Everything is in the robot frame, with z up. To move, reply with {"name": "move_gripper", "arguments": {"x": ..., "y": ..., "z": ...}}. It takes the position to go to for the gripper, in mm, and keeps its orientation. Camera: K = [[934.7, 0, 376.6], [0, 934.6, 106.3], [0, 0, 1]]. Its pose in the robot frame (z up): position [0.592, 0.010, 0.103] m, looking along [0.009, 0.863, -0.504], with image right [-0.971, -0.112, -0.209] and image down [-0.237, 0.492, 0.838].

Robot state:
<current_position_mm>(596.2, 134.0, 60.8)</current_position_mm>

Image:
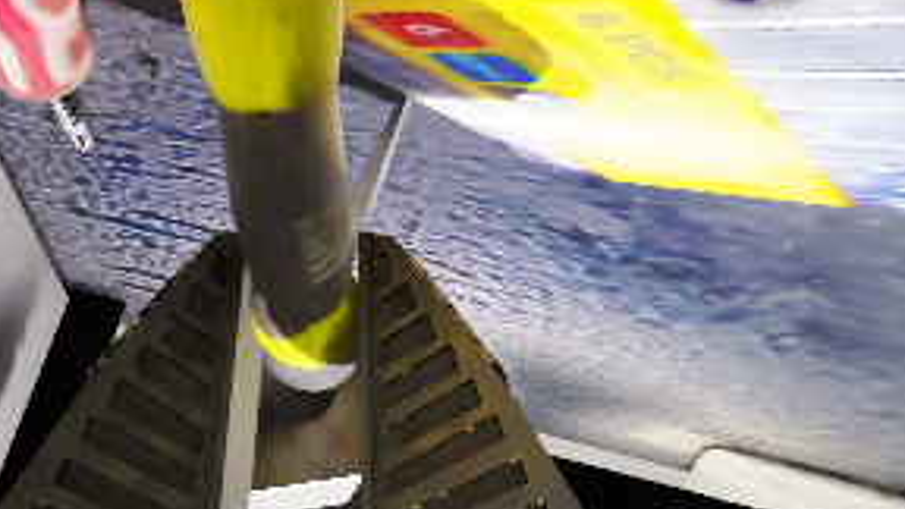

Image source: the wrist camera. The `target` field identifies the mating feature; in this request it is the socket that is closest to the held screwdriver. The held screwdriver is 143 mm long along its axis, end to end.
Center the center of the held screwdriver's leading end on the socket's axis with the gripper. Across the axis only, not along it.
{"name": "move_gripper", "arguments": {"x": 599.3, "y": 134.0, "z": 63.9}}

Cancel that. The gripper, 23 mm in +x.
{"name": "move_gripper", "arguments": {"x": 619.2, "y": 134.0, "z": 60.8}}
